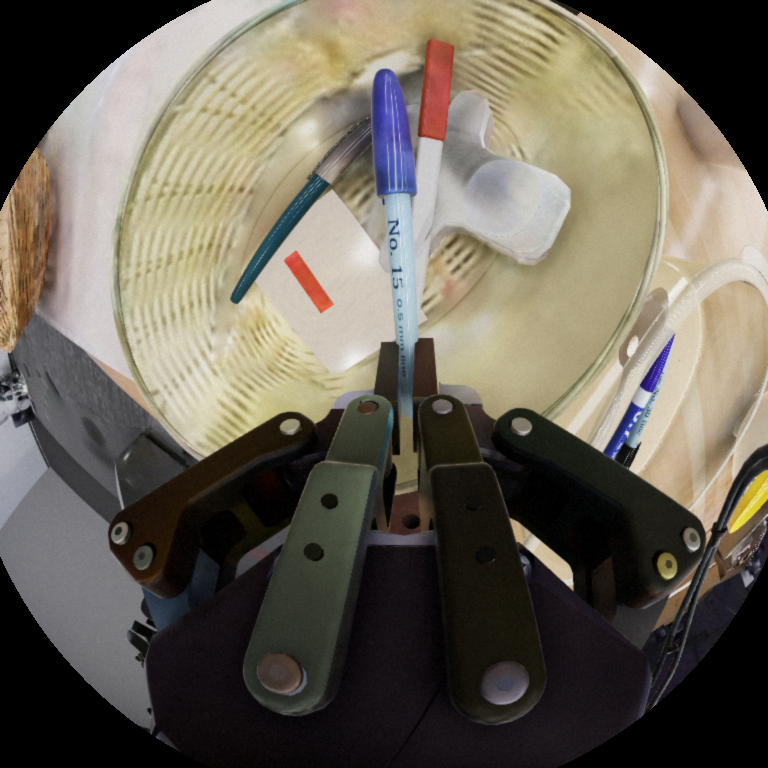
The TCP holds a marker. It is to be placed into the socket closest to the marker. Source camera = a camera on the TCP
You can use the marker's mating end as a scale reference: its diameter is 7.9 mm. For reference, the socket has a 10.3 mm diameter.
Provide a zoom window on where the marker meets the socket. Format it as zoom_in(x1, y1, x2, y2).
zoom_in(270, 310, 500, 540)
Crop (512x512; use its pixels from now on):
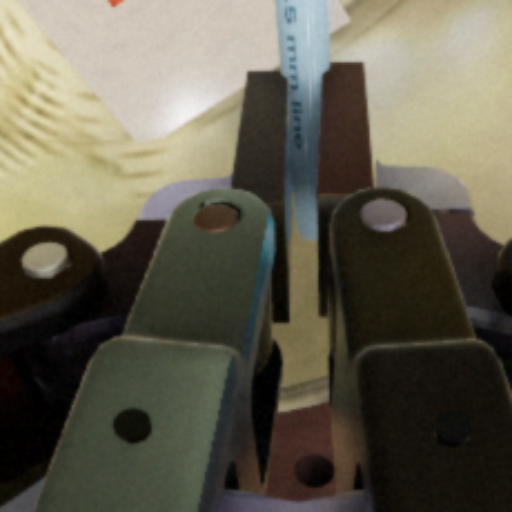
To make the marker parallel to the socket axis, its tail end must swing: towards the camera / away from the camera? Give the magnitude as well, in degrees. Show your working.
Leading end at (312, 235)
30 mm back along its center line: (306, 81)
If it were straight, that would be at (321, 85)
The difference has a component of 4.4 px away from the camera
At about 2.36 px/mm, that's 4.4 / 2.36 = 1.9 mm
Its tail end leans asin(1.9 / 30) = 4° that way, so its leading end points towards the camera
Answer: Towards, 4 degrees
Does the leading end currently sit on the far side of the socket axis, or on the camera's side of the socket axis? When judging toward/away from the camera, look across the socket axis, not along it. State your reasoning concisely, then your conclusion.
Leading end at (312, 235), socket at (314, 470)
Gap along the axis ≈ 72.0 mm
Pushed straight in, it lands at (295, 455)
Its miss has a component of 13.0 px away from the camera
Scale that way ≈ 3.14 px/mm
Offset = 13.0 / 3.14 = 4.1 mm
Answer: Far side
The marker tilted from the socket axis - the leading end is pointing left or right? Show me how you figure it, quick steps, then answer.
Leading end at (312, 235)
30 mm back along its center line: (306, 81)
If it were straight, that would be at (321, 85)
The difference has a component of 15.7 px left
At about 6.07 px/mm, that's 15.7 / 6.07 = 2.6 mm
Its tail end leans asin(2.6 / 30) = 5° that way, so its leading end points right
Answer: Right
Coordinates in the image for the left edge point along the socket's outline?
(294, 468)
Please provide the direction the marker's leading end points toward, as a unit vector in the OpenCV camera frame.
[0.07, 0.90, 0.44]
